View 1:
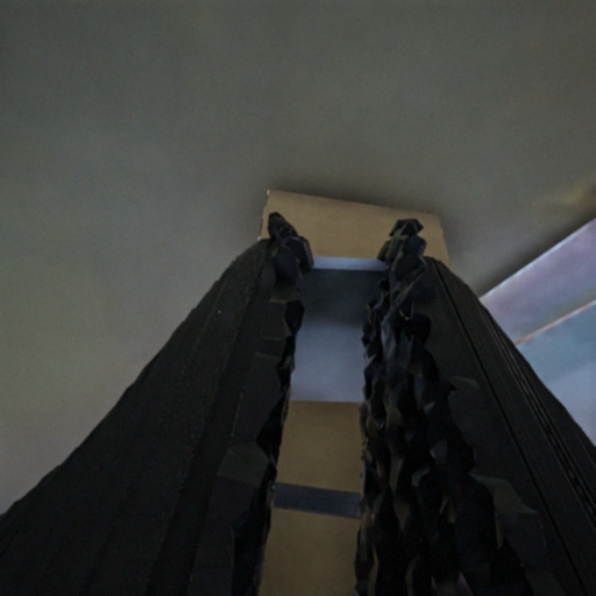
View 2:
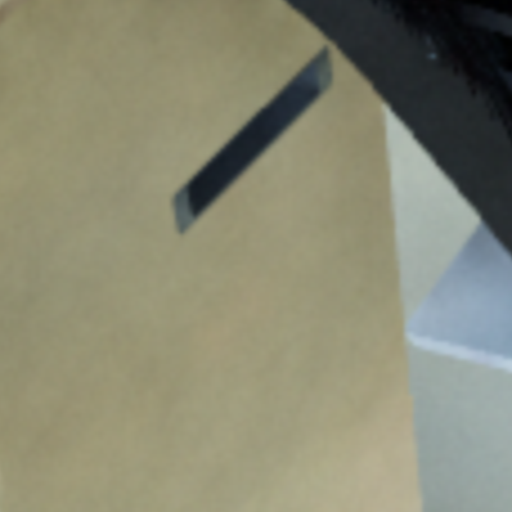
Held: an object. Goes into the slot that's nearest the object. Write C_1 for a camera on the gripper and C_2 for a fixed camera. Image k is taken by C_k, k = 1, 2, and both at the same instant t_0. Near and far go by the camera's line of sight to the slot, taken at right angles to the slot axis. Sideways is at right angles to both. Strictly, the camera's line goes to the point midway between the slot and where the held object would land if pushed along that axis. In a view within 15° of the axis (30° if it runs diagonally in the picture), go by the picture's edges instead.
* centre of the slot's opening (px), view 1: (311, 499)
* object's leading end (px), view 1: (317, 396)
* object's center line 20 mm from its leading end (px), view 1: (333, 322)
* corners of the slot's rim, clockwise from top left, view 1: (262, 482), (361, 495), (362, 517), (259, 503)
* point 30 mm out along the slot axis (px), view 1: (352, 345)
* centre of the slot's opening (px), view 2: (254, 139)
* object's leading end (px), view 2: (450, 272)
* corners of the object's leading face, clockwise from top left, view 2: (492, 200), (500, 214), (408, 346), (399, 331)
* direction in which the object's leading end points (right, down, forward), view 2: [-0.63, -0.04, 0.77]
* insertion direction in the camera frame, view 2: [-0.70, -0.35, 0.62]
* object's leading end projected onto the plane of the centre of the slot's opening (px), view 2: (277, 175)
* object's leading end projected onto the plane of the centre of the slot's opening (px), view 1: (301, 465)
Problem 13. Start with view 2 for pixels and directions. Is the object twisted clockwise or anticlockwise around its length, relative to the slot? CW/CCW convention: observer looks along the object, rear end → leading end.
anticlockwise
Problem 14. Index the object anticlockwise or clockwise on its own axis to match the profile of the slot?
clockwise
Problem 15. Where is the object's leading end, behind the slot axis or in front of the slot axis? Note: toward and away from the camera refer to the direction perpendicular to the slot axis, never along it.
behind
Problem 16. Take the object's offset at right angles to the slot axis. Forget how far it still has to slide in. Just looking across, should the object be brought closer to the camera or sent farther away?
closer
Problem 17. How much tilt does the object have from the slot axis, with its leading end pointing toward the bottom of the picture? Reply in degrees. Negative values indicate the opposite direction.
13.0
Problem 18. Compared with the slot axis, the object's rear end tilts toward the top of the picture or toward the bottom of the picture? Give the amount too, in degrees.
up, 13.0°
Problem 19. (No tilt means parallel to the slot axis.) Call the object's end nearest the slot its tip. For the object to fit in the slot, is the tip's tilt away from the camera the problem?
Yes
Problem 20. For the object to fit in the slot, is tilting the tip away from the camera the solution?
No
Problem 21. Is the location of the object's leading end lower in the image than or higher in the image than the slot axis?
lower
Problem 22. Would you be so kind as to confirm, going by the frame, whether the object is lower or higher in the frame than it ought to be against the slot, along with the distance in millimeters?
Lower, 1.5 mm
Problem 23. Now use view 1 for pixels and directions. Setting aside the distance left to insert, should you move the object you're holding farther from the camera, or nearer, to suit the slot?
Nearer
